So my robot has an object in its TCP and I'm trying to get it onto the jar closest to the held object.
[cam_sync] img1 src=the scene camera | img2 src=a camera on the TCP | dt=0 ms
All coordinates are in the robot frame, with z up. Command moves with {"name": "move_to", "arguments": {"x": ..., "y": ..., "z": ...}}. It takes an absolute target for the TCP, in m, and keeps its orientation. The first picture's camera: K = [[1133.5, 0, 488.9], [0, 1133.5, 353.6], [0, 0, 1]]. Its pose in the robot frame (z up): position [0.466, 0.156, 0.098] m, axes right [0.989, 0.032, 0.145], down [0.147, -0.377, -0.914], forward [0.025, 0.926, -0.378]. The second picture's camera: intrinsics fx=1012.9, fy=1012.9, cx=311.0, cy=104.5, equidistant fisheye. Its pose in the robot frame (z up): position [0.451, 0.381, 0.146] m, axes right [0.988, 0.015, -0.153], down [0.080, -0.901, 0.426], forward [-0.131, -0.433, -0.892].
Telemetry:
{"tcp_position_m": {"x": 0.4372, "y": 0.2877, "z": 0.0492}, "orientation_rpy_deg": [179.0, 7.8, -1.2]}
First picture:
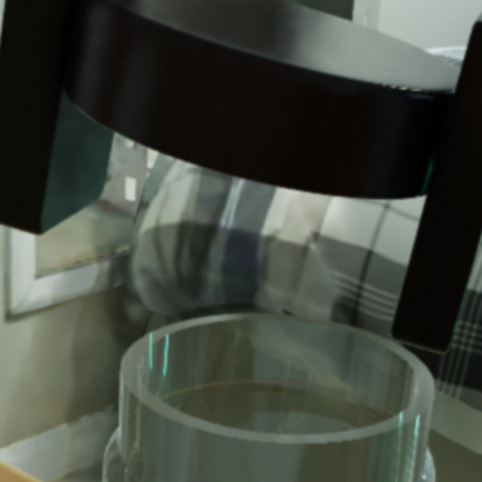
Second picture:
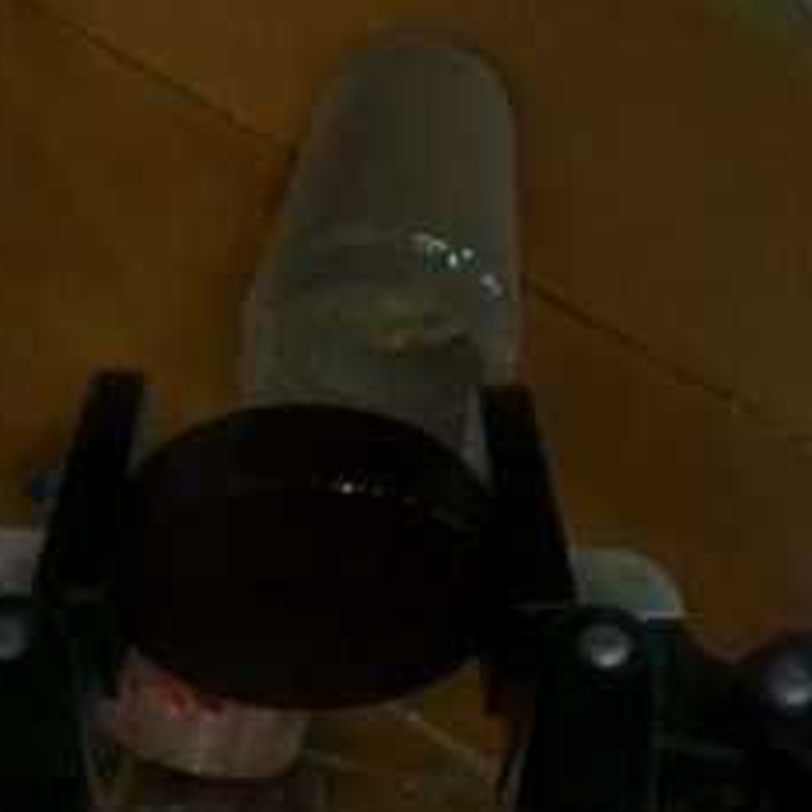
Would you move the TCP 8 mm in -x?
{"name": "move_to", "arguments": {"x": 0.4292, "y": 0.2877, "z": 0.0492}}

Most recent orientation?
[179.0, 7.8, -1.2]
